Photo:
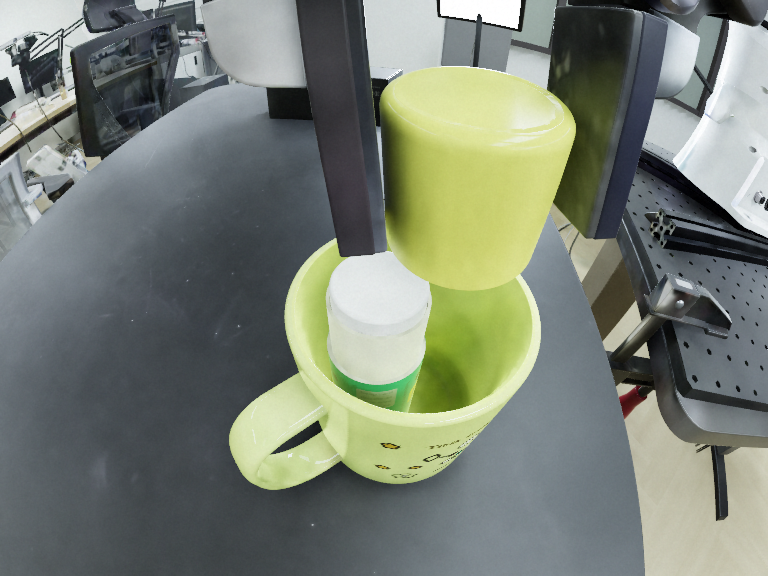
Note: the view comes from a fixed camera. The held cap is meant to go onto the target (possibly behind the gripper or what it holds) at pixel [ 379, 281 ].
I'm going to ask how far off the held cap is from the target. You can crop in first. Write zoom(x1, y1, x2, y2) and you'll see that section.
zoom(220, 10, 670, 460)
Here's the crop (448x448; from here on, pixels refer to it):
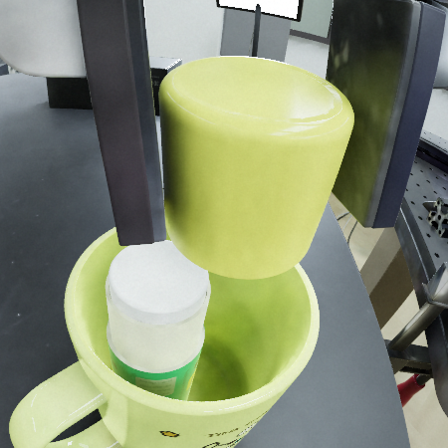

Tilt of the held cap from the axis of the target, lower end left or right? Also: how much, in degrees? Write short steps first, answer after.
Lower end at [239, 218]
20 mm back along its center line: [252, 134]
If it were straight, that would be at [259, 128]
The difference has a component of 7.9 px left
At about 5.84 px/mm, that's 7.9 / 5.84 = 1.4 mm
Its upper end leans asin(1.4 / 20) = 4° that way, so its lower end points right
Answer: right, 4°

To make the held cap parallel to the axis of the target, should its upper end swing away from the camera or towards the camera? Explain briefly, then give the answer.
If it were straight, the held cap would be seen about 55° from end-on
It's seen about 46° from end-on
Its upper end leans 55 - 46 = 9° towards the camera, so its lower end points away from the camera
Answer: away
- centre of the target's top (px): [158, 270]
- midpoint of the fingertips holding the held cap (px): [253, 202]
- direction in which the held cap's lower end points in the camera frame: [0.05, 0.58, 0.82]
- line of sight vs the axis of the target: 44°
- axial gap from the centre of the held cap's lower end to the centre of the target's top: 18.8 mm
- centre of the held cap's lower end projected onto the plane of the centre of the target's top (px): [224, 280]
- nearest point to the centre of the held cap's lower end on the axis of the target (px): [162, 207]
